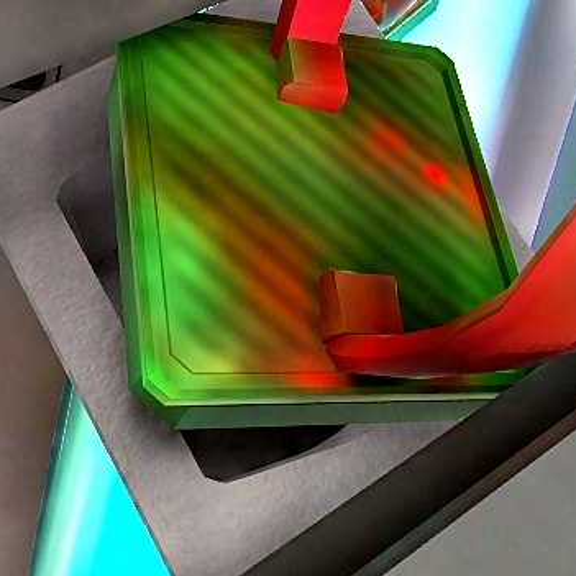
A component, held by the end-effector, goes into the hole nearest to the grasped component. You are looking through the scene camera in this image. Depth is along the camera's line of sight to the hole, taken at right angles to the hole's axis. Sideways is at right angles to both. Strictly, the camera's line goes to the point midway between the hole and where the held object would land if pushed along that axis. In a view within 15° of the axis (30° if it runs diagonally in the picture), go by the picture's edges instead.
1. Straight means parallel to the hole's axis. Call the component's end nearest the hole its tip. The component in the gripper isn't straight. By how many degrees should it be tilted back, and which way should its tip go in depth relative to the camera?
14°, tip away from the camera
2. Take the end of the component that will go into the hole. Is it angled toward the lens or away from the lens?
Toward the lens
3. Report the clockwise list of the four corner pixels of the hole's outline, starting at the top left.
(40, 172), (315, 36), (522, 349), (222, 511)
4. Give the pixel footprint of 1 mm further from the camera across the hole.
7.2
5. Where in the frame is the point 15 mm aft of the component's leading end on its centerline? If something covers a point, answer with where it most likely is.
(358, 152)
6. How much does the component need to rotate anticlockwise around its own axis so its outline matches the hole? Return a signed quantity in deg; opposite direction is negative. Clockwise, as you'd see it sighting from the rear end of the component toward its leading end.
24
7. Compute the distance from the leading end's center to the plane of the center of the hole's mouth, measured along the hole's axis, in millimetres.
7.5
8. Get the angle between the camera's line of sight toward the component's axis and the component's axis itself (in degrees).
41
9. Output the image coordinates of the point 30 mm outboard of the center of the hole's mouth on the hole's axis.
(338, 107)
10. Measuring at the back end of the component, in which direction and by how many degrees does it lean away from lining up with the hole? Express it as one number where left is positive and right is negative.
-9°
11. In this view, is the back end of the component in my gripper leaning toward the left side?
No
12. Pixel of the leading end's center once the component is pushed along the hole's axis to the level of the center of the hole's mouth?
(277, 265)
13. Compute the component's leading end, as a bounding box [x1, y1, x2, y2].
[104, 71, 484, 432]
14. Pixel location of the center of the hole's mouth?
(272, 257)
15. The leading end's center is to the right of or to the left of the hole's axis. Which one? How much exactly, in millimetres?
1.0 mm right
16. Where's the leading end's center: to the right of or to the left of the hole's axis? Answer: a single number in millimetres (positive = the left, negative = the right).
-1.0
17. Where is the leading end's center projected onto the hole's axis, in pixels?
(283, 232)
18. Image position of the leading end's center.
(288, 241)
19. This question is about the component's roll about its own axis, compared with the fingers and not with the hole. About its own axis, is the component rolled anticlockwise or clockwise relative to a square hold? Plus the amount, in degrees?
28° clockwise
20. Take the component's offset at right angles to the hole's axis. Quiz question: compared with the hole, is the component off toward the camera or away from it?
Toward it
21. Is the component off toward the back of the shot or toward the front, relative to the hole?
Toward the front
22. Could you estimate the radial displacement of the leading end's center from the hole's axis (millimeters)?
1.3
